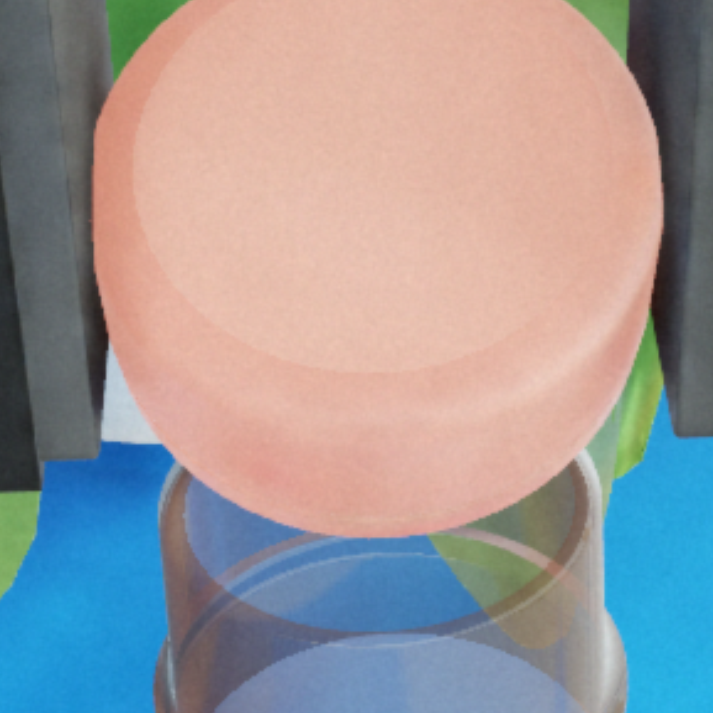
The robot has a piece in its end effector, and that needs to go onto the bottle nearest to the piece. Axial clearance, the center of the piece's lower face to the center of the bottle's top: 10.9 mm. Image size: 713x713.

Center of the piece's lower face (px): [375, 300]
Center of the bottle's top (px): [378, 499]
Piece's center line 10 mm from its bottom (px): [372, 209]
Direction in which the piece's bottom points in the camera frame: [0.06, 0.44, 0.90]
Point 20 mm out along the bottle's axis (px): [362, 205]
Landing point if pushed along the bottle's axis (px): [383, 452]
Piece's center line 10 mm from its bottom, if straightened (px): [367, 148]
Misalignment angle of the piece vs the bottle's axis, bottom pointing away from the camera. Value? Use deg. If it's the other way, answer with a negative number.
26
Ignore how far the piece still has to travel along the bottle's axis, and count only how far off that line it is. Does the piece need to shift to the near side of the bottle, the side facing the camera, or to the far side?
near
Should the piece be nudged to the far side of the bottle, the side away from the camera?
No
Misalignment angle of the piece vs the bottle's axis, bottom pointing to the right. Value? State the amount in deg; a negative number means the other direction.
-1
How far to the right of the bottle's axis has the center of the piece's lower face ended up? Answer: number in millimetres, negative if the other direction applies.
0
